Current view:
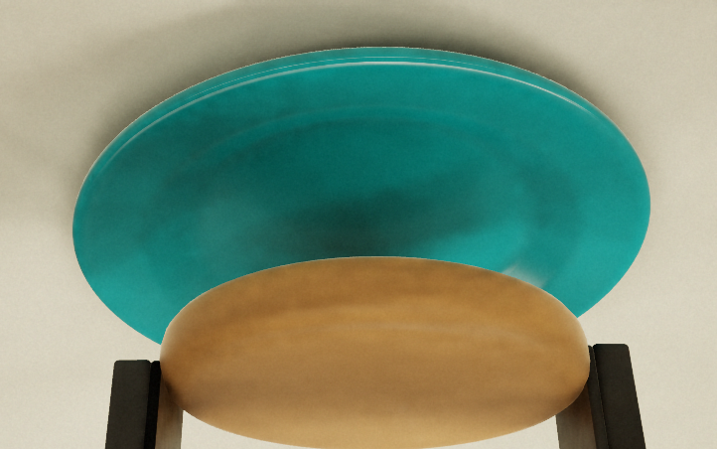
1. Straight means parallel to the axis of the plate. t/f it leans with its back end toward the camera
false
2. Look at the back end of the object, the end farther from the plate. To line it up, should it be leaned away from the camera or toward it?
Toward it
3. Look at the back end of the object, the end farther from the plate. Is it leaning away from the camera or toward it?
Away
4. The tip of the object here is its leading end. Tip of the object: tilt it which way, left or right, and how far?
3° to the left
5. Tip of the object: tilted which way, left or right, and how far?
3° to the right
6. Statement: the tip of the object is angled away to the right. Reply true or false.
true
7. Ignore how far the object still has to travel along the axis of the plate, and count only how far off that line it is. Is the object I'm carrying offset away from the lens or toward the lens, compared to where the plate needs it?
It's offset toward the lens.
